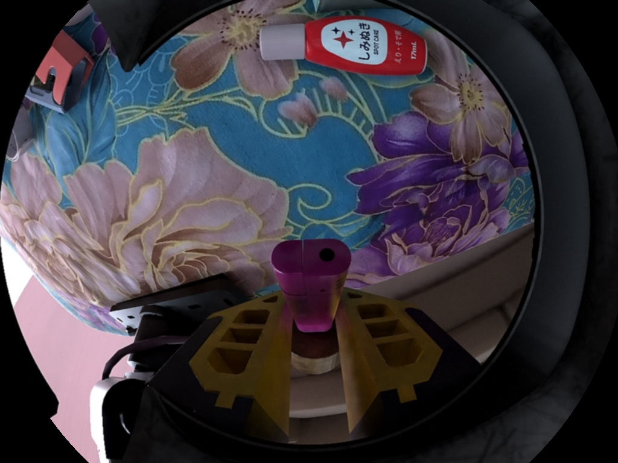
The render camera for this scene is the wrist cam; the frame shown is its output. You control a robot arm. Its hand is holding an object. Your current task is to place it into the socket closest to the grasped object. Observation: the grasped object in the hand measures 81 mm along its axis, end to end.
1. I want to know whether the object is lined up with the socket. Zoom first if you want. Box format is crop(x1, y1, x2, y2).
crop(230, 170, 420, 360)
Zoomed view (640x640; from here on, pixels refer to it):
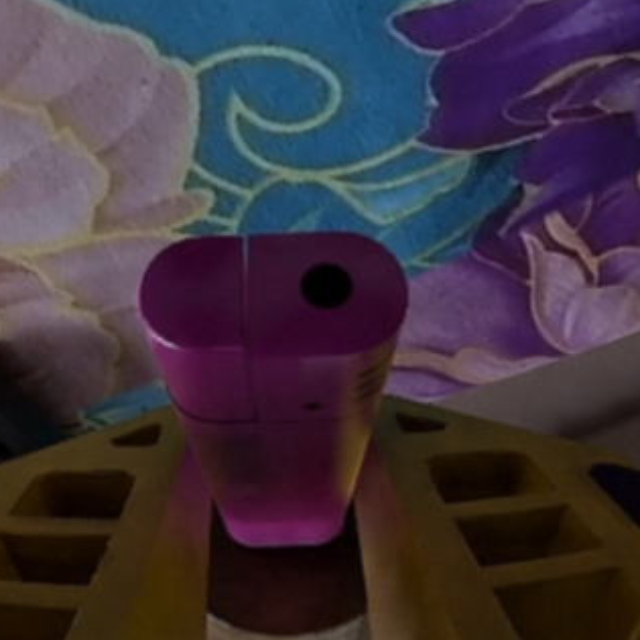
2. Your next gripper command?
Swing the object's rear end 16° to the far side, pivoting on its leading end. Then guide it straight in.
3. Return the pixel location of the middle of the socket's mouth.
[284, 523]
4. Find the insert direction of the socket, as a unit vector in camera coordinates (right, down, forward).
[0.04, 0.78, 0.62]
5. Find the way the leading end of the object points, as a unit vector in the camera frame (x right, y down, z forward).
[0.03, 0.58, 0.81]
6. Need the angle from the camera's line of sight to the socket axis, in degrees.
27
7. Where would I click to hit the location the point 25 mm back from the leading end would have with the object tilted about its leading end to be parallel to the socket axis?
[281, 437]
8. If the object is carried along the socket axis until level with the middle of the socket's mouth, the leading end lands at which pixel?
[284, 525]
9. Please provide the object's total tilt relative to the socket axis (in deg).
16
